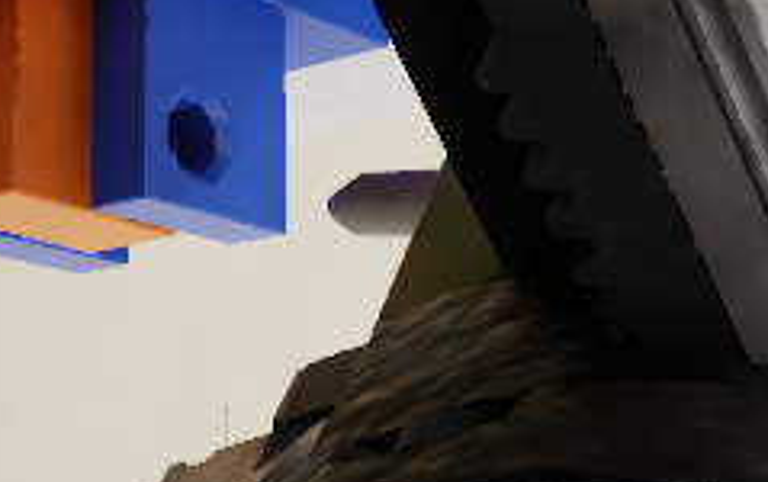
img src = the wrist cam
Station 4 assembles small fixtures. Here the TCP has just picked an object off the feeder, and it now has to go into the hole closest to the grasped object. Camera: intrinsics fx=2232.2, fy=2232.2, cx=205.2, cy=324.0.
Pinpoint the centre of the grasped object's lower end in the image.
(335, 206)

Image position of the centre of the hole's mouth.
(200, 134)

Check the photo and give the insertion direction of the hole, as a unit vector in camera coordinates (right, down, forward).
[-0.75, 0.12, 0.65]

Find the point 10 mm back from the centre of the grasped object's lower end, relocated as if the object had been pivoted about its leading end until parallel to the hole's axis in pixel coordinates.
(418, 190)

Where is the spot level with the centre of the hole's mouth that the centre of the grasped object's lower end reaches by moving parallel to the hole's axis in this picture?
(227, 228)

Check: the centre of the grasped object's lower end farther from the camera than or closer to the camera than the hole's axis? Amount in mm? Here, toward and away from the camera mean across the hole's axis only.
farther, 1 mm

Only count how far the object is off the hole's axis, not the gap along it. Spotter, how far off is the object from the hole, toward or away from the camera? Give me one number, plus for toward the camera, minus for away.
-1 mm

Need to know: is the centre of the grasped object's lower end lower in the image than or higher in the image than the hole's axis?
lower

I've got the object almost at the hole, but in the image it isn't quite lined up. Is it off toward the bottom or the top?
bottom

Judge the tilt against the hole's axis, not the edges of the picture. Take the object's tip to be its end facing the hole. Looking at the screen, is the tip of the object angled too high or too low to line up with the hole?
Too high

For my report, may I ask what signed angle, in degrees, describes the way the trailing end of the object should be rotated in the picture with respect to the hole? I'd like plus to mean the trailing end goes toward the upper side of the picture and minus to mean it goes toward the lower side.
+5°

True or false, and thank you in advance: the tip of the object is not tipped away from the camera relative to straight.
False

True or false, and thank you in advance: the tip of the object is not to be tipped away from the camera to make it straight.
True

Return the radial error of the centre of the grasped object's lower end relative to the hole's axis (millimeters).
10 mm
